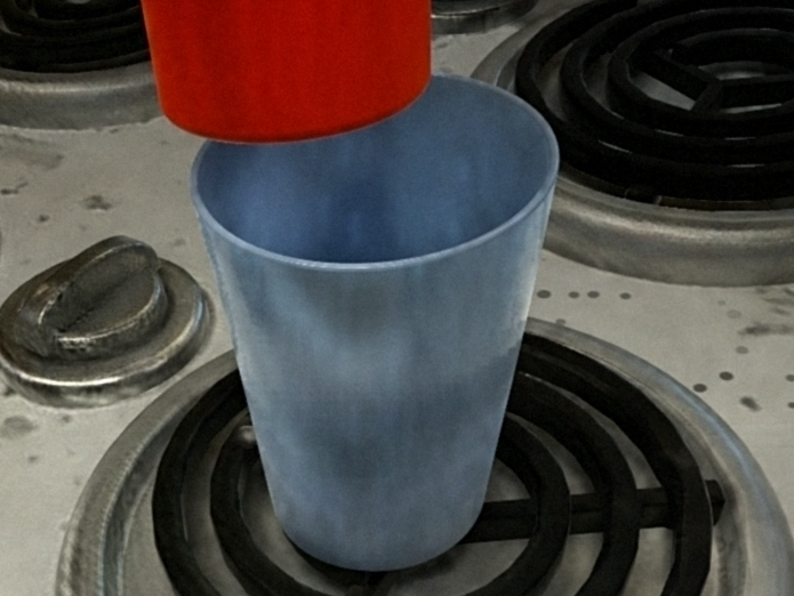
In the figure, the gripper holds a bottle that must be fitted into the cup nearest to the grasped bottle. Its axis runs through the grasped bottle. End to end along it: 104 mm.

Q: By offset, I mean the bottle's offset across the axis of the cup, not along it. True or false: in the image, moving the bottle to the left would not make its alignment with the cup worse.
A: False

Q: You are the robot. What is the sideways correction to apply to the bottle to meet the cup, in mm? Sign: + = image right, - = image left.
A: +9.1 mm

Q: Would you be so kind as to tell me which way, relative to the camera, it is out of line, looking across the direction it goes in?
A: Toward the camera

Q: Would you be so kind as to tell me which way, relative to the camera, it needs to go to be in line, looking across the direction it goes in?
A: Away from the camera

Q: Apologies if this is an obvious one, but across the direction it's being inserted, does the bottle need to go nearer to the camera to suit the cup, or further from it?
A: further

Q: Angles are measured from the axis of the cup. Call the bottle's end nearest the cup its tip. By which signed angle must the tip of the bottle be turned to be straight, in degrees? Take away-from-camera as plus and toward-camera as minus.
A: +9°

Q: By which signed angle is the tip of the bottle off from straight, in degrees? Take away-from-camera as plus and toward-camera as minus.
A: -9°
